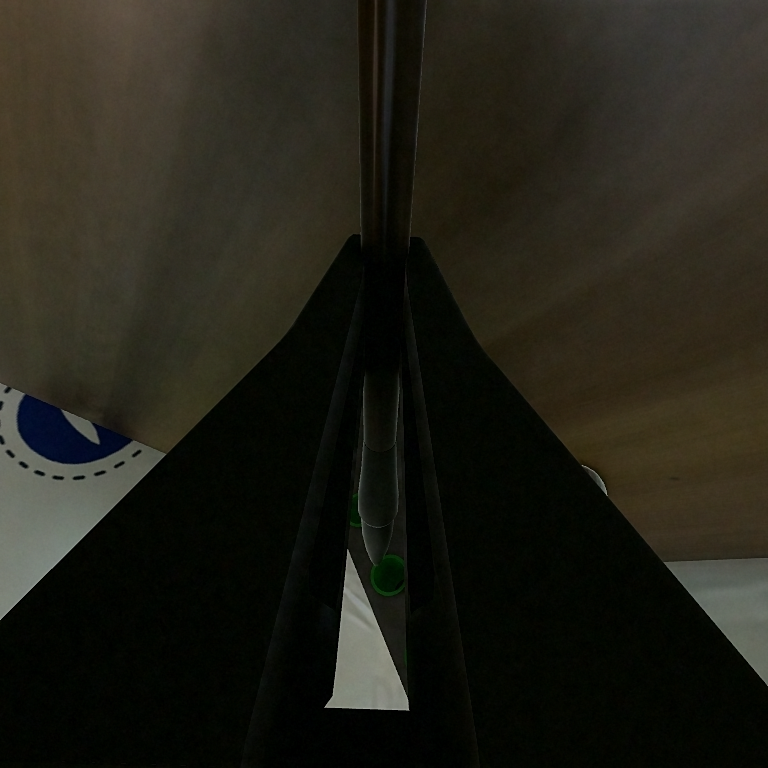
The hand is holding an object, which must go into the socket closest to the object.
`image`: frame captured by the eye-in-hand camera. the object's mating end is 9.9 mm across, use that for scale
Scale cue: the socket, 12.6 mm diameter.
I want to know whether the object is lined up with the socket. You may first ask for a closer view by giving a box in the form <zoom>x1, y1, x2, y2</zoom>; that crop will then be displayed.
<zoom>320, 500, 430, 610</zoom>
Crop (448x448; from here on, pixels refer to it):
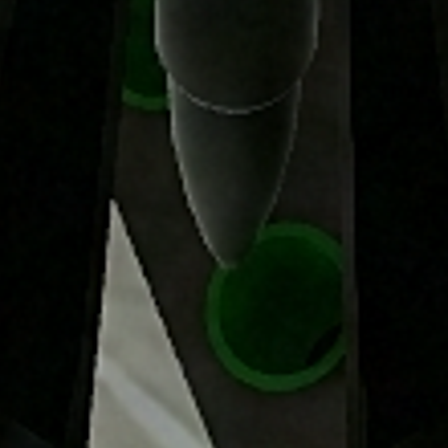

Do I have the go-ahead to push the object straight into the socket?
Not yet. Tilt the object's rear end 17 degrees left and 7 degrees down in the image, pivoting on its leading end. Then slide it straight in.
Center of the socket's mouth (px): [282, 304]
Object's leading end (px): [229, 261]
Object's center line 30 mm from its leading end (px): [234, 97]
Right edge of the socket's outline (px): [347, 299]
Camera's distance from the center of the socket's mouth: 19.0 cm
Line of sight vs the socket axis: 21 degrees
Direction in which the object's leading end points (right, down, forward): [-0.02, 0.70, 0.71]
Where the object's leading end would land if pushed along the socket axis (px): [278, 309]
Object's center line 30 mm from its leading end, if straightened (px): [117, 151]
